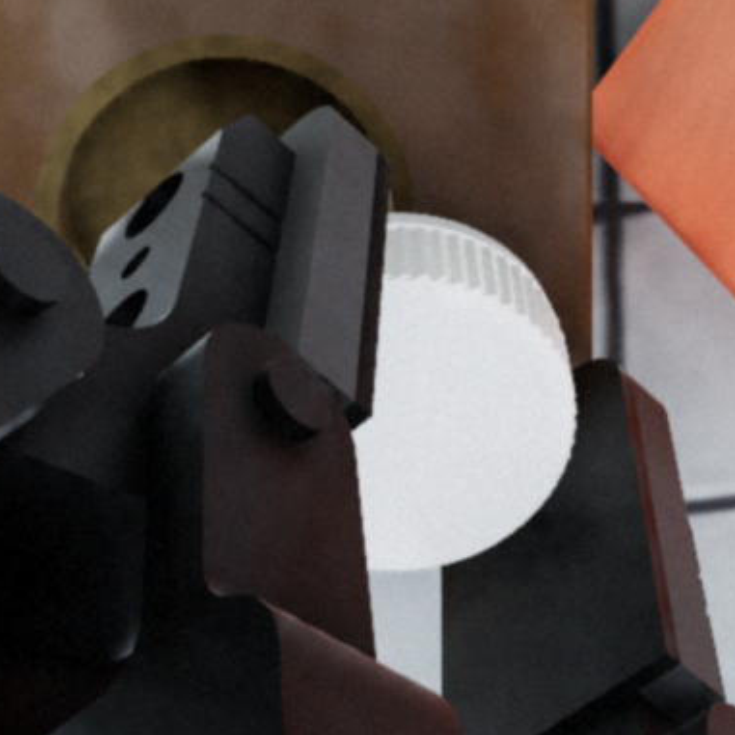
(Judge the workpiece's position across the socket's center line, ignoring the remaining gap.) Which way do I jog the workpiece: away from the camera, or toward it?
toward
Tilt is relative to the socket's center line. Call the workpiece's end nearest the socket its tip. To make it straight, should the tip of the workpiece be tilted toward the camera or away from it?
The tip should be tilted 11° away from the camera.
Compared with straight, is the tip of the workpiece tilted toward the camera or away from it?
The tip is tilted 11° toward the camera.
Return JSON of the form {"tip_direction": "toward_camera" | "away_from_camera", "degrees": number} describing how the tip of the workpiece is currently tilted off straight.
{"tip_direction": "toward_camera", "degrees": 11}
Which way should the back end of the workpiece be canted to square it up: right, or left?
It should be canted right.
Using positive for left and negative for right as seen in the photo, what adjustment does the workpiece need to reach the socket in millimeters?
+14 mm
